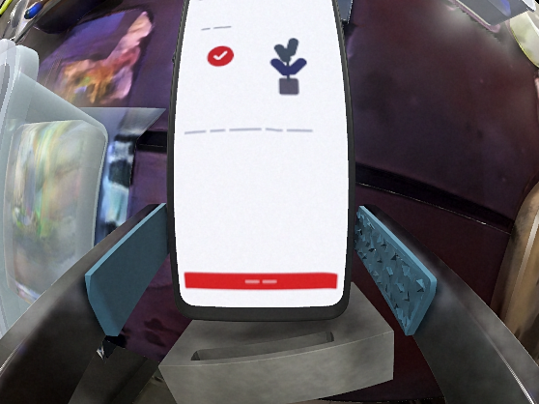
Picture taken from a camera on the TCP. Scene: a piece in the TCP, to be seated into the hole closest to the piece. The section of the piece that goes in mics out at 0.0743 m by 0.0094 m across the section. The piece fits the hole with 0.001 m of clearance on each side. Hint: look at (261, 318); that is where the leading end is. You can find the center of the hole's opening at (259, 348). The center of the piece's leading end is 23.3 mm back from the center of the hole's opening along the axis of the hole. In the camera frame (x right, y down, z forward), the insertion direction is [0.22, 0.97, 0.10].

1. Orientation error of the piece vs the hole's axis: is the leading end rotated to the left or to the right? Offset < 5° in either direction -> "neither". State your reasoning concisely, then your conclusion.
Leading end at (261, 318)
50 mm back along its center line: (260, 200)
If it were straight, that would be at (233, 203)
The difference has a component of 26.7 px to the right
At about 2.56 px/mm, that's 26.7 / 2.56 = 10.4 mm
Its back end leans asin(10.4 / 50) = 12° that way, so its leading end points to the left
Final answer: left
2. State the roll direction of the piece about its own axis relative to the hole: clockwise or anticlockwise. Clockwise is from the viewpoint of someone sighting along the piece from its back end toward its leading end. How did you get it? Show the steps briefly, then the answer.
Across its leading end, its midline runs from (187, 316) to (336, 316)
Matched to the hole, that would run from (188, 314) to (337, 318)
So it's rolled about 4° anticlockwise
Final answer: anticlockwise
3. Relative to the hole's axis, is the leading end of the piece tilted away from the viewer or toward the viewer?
away
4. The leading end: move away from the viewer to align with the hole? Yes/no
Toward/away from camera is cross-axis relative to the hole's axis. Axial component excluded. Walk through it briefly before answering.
Leading end at (261, 318), hole at (259, 348)
Gap along the axis ≈ 23.3 mm
Pushed straight in, it lands at (272, 360)
Its miss has a component of 14.9 px toward the viewer
Scale that way ≈ 1.09 px/mm
Offset = 14.9 / 1.09 = 13.7 mm
Final answer: yes
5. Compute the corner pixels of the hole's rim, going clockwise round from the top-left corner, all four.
(195, 349), (331, 329), (335, 341), (189, 360)
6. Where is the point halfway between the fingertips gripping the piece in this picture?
(260, 225)
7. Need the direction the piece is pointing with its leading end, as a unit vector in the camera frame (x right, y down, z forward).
[0.00, 0.99, 0.14]
